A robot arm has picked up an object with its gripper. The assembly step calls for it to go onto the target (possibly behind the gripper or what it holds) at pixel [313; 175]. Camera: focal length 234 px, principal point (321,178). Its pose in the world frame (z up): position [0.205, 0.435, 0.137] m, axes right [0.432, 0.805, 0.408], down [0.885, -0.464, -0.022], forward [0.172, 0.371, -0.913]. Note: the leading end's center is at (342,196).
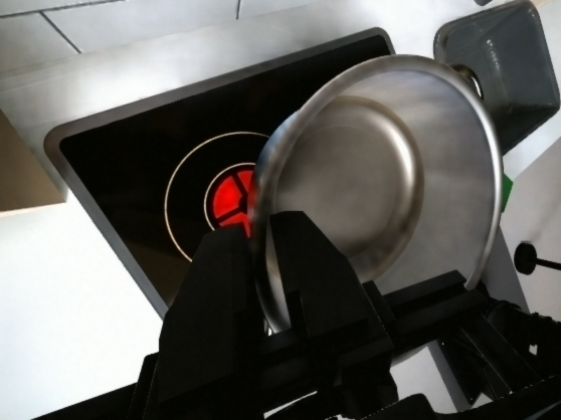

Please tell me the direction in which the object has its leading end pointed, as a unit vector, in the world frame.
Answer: [-0.16, 0.04, -0.99]
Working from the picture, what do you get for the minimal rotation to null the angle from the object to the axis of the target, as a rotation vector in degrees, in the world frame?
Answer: [-3, -9, 0]
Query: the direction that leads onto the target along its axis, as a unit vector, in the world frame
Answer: [0.00, 0.00, -1.00]
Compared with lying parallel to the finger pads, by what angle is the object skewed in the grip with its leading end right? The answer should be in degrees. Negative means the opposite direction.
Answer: -10
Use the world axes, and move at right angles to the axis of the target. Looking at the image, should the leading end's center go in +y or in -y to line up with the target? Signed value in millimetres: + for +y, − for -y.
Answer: +12.7
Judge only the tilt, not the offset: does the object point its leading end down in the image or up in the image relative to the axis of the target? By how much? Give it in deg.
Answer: Up, 9°
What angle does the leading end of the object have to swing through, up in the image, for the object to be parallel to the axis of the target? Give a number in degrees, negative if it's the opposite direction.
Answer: -9
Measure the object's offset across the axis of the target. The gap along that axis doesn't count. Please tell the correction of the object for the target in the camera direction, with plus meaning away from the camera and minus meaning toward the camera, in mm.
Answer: +6.5 mm
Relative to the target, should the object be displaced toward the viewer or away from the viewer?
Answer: Away from the viewer
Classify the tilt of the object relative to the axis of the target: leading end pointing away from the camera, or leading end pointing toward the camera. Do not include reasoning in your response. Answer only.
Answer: Toward
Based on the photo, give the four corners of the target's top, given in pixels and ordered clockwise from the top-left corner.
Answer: (52,141), (382,32), (445,192), (215,376)
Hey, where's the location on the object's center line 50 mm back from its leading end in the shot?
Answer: (407,222)
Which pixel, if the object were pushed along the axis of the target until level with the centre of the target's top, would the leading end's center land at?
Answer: (306,192)
